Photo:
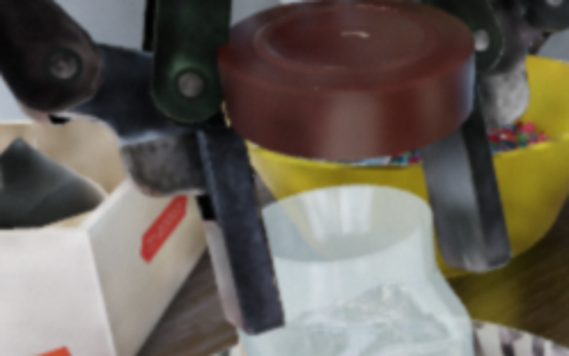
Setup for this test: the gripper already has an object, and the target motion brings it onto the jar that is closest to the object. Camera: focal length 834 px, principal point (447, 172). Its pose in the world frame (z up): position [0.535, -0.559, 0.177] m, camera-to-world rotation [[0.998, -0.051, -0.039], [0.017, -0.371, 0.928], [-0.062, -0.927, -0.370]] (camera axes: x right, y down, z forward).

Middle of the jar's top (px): (337, 221)
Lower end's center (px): (350, 100)
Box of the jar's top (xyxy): [240, 184, 432, 267]
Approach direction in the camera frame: [0.06, 0.93, 0.37]
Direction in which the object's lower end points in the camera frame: [-0.01, 0.86, 0.51]
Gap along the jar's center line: 28 mm
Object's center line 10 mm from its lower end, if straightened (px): (345, 46)
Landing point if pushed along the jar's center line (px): (366, 239)
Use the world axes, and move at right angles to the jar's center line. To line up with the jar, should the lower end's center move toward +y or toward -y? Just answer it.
+y
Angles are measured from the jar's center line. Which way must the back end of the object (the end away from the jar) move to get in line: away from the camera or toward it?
Away from the camera
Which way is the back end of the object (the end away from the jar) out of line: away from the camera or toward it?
Toward it
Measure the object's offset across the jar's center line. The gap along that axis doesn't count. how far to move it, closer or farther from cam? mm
farther, 10 mm
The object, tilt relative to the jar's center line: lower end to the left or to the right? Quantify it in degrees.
3° left
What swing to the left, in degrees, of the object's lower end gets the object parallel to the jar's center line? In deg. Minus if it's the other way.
-3
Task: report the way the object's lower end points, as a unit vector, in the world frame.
[-0.07, 0.15, -0.99]
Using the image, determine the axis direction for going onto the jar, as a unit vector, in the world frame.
[0.00, 0.00, -1.00]
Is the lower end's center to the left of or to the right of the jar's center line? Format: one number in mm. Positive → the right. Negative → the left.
5
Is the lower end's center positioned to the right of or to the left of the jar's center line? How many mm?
5 mm right
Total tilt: 10°
